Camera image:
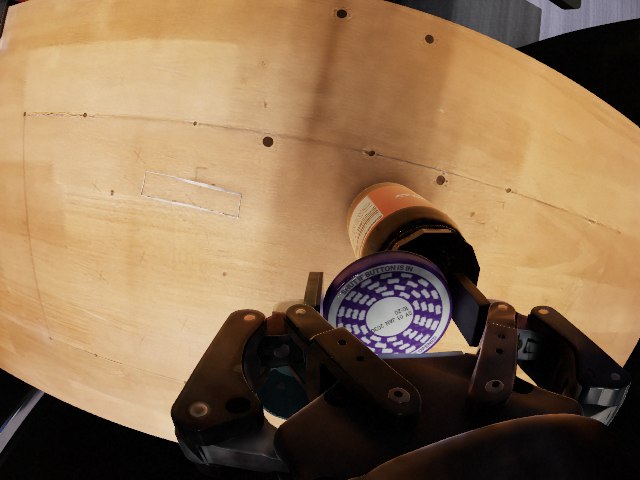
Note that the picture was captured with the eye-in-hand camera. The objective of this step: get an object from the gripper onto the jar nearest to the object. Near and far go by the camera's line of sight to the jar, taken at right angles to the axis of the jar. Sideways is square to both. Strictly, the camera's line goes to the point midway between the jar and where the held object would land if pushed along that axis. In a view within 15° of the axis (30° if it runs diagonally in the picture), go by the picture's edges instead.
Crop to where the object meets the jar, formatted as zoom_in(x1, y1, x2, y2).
zoom_in(170, 130, 520, 480)
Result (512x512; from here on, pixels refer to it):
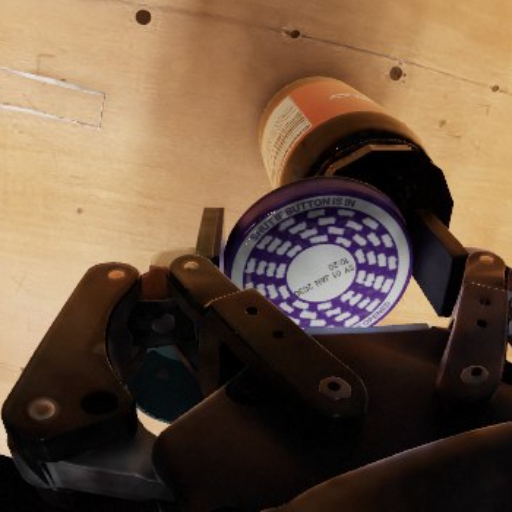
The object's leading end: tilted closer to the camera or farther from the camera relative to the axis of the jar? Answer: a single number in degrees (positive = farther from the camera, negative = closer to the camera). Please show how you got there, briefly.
If it were straight, the object would be seen about 34° from end-on
It's seen about 36° from end-on
Its rear end leans 36 - 34 = 2° farther from the camera, so its leading end points closer to the camera
=> -2
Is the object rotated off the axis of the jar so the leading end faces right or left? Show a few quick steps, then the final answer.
Leading end at (318, 262)
10 mm back along its center line: (323, 279)
If it were straight, that would be at (324, 277)
The difference has a component of 1.8 px left
At about 2.99 px/mm, that's 1.8 / 2.99 = 0.6 mm
Its rear end leans asin(0.6 / 10) = 3° that way, so its leading end points right
=> right
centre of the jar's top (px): (383, 223)
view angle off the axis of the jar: 33°
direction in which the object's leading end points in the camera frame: [0.02, -0.37, 0.93]
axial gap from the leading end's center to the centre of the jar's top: 12.6 mm
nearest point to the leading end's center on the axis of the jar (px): (394, 239)
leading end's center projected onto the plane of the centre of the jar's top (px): (311, 245)
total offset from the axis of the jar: 28.7 mm
